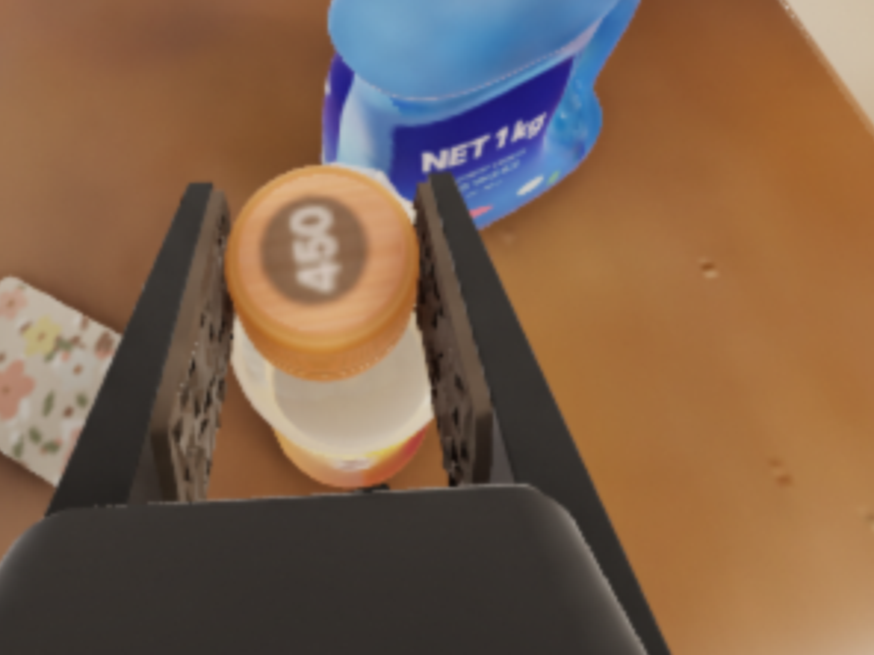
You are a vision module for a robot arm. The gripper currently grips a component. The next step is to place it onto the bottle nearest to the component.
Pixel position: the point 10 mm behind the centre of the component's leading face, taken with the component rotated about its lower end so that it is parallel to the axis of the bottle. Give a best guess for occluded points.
(323, 268)
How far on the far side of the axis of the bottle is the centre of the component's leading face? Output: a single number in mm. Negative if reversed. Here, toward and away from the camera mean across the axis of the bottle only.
-14
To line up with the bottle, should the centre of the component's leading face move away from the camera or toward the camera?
Away
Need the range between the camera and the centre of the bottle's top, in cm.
13.2 cm
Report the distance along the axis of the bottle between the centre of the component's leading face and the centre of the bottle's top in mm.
4 mm
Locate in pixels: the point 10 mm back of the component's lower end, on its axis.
(323, 267)
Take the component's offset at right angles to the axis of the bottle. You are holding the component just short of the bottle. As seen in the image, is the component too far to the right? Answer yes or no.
No
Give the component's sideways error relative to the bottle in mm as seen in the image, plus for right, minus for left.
-4 mm
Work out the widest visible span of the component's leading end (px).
179 px
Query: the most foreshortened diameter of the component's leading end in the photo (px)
175 px
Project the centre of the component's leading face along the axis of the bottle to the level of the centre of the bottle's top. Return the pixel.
(327, 294)
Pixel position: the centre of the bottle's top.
(344, 220)
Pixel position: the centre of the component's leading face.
(326, 286)
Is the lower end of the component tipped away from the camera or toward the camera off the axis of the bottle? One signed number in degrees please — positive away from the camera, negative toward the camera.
-1
